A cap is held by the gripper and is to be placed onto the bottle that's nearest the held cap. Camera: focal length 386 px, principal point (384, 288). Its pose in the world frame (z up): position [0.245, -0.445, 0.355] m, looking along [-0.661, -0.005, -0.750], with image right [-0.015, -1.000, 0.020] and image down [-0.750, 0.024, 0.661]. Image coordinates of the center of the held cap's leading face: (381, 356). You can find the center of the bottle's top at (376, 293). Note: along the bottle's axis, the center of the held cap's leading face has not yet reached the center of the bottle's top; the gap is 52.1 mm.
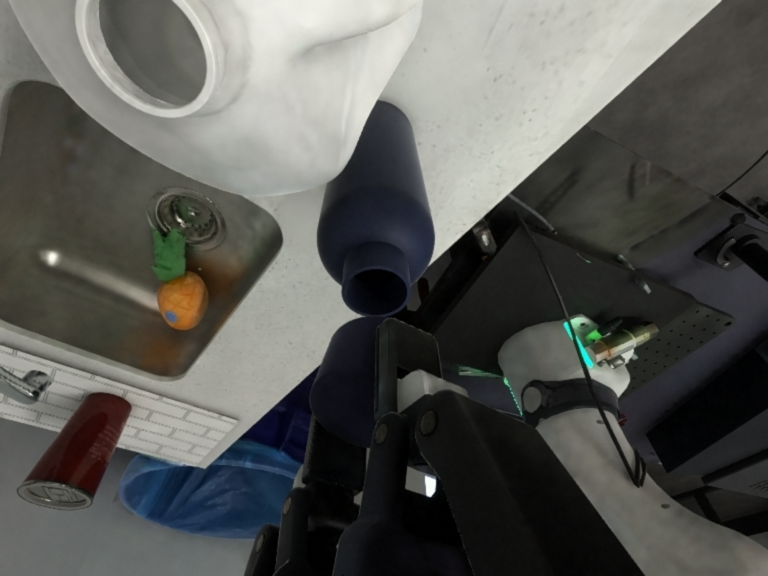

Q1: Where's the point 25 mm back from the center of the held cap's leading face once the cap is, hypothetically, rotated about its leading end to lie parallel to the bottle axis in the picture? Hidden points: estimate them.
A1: (382, 413)
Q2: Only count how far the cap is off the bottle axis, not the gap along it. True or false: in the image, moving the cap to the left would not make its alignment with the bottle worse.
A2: True
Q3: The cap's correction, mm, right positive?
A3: -2 mm
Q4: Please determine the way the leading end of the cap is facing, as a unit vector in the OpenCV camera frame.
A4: [0.15, -0.56, 0.82]
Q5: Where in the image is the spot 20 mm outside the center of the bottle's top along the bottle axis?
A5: (376, 321)
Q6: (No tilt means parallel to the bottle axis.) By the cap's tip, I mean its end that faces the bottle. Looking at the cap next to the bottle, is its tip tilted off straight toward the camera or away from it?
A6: Its tip is tilted off away from the camera.
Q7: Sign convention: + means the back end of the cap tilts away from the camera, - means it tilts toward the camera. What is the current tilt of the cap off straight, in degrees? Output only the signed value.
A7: -7
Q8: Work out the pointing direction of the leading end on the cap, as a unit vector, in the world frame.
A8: [-0.12, -0.17, -0.98]
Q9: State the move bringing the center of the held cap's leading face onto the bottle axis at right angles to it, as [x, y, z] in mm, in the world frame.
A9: [-13.1, 2.1, 0.0]
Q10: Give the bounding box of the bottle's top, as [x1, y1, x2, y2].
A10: [341, 266, 410, 317]
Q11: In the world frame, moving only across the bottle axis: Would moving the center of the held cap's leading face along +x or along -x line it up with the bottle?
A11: -x
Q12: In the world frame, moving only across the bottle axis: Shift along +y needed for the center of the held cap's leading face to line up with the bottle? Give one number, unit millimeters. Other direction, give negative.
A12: 2
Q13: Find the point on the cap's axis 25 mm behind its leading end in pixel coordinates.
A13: (369, 407)
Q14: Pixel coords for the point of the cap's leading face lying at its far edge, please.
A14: (380, 392)
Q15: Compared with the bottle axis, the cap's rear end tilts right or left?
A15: left
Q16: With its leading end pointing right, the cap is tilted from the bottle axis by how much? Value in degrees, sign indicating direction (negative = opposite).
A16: 10
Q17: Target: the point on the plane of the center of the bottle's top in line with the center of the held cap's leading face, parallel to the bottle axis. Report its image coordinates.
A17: (379, 273)
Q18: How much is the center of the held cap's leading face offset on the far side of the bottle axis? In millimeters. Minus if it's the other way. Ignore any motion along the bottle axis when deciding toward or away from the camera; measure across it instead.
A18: -13
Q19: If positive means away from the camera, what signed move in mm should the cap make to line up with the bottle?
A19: +13 mm
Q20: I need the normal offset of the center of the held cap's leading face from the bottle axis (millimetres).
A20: 13 mm
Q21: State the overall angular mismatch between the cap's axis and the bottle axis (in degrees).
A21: 12°
